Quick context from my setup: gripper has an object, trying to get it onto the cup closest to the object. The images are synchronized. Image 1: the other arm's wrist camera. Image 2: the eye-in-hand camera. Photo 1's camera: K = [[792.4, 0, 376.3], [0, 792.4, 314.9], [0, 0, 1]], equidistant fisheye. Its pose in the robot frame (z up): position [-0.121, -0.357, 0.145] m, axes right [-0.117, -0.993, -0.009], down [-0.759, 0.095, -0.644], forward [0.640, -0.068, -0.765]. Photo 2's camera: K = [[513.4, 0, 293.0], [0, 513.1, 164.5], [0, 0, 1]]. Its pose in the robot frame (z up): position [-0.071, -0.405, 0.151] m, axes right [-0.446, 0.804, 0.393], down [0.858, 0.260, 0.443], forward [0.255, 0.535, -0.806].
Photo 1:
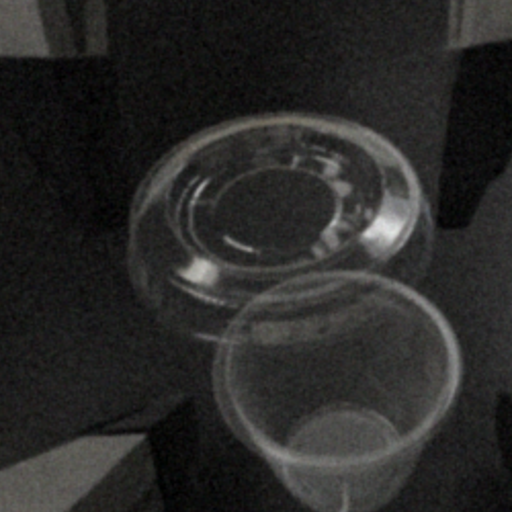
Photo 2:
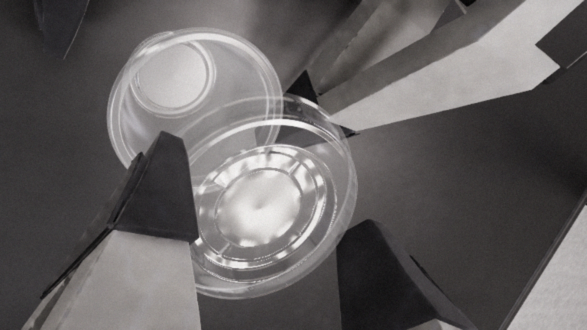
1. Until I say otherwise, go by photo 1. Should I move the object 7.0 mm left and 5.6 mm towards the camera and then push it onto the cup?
No. That move goes the wrong way. Shift the object 7.0 mm right and 5.6 mm towards the camera. Then guide it straight on.
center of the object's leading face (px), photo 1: [279, 230]
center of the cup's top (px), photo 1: [336, 359]
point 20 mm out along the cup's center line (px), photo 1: [330, 281]
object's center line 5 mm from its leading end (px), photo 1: [276, 205]
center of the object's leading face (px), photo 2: [252, 197]
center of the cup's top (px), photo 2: [201, 118]
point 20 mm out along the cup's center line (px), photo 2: [225, 153]
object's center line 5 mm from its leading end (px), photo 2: [260, 209]
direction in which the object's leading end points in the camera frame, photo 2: [-0.38, -0.44, 0.81]
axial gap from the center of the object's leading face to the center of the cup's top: 26.8 mm
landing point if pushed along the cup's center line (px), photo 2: [218, 146]
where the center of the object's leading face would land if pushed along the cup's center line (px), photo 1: [294, 339]
